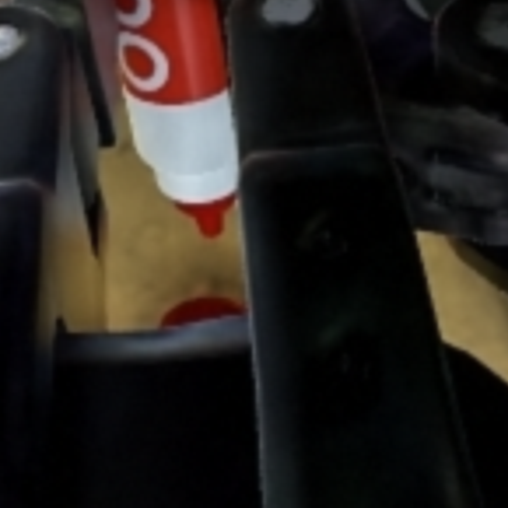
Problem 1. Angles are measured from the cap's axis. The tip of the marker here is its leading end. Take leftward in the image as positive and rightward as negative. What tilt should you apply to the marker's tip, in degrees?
7°
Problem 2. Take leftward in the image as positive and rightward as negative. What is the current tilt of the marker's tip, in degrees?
-7°
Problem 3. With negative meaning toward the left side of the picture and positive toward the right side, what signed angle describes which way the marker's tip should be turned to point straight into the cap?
-7°
